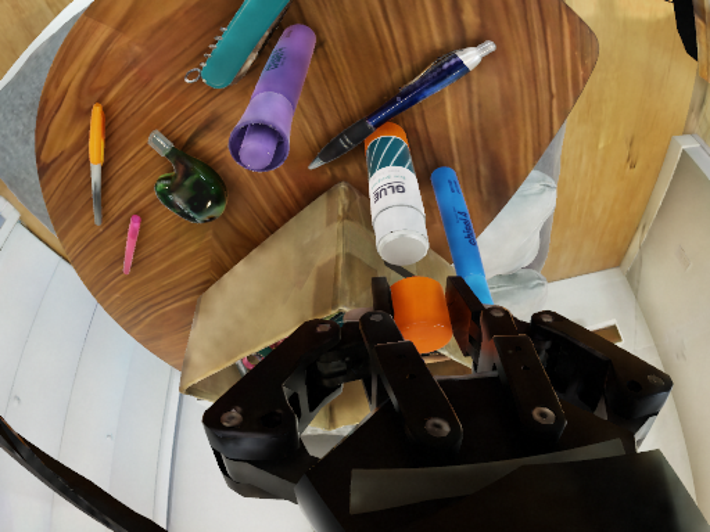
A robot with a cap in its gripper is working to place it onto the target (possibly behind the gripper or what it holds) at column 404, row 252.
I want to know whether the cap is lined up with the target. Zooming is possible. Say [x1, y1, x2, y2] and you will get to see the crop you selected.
[290, 200, 460, 370]
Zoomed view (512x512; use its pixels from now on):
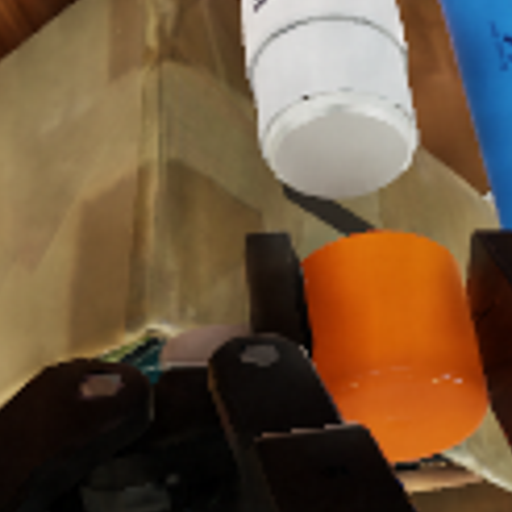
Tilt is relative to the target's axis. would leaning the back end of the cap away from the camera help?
yes
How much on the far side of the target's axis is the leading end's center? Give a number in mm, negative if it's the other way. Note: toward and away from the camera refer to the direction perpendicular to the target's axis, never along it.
15
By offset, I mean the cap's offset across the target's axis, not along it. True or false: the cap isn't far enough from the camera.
False
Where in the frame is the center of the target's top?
(343, 158)
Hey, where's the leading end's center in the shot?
(374, 285)
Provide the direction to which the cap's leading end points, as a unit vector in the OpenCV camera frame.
[-0.01, -0.75, 0.66]
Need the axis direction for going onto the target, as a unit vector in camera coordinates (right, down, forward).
[-0.02, -0.79, 0.62]
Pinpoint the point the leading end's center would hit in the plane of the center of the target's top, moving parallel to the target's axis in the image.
(364, 212)
